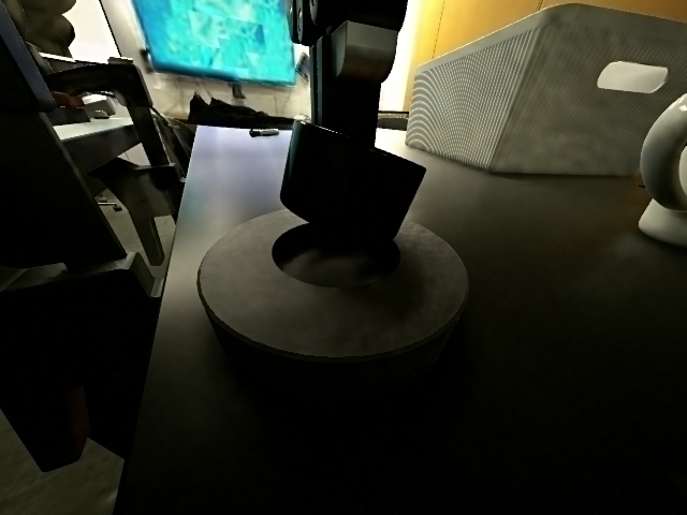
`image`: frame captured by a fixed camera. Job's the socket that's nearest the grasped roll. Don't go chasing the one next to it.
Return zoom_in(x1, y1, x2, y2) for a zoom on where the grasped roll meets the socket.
zoom_in(230, 80, 470, 320)
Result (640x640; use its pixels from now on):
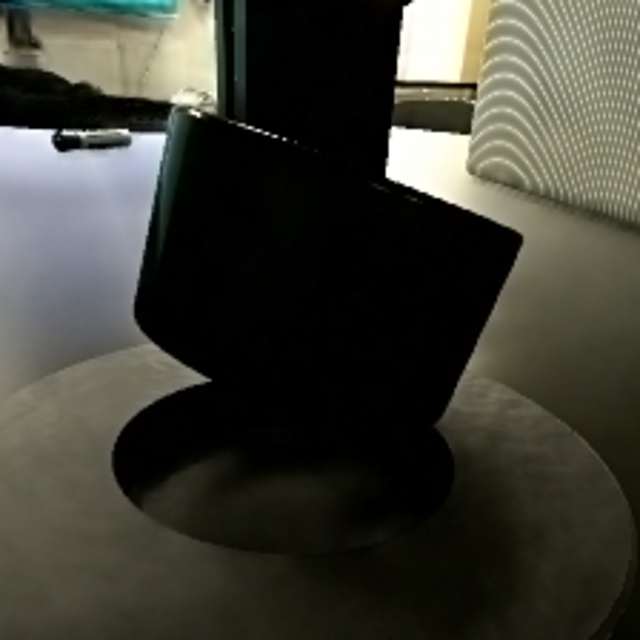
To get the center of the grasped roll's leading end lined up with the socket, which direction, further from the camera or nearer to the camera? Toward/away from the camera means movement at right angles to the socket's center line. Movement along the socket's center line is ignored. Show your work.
Leading end at (293, 355), socket at (285, 442)
Gap along the axis ≈ 9.3 mm
Pushed straight in, it lands at (291, 411)
Its miss has a component of 31.4 px further from the camera
Scale that way ≈ 3.18 px/mm
Offset = 31.4 / 3.18 = 9.9 mm
So: Nearer
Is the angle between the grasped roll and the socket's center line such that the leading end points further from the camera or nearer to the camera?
Nearer
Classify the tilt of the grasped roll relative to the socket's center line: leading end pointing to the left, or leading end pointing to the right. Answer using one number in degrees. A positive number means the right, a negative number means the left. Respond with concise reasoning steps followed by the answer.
Leading end at (293, 355)
20 mm back along its center line: (338, 216)
If it were straight, that would be at (299, 210)
The difference has a component of 40.1 px to the right
At about 7.52 px/mm, that's 40.1 / 7.52 = 5.3 mm
Its back end leans asin(5.3 / 20) = 15° that way, so its leading end points to the left
So: -15
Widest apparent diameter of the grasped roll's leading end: 326 px
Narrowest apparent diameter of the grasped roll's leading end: 90 px
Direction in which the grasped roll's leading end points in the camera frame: [-0.31, 0.84, 0.44]
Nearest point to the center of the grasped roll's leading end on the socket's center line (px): (287, 383)
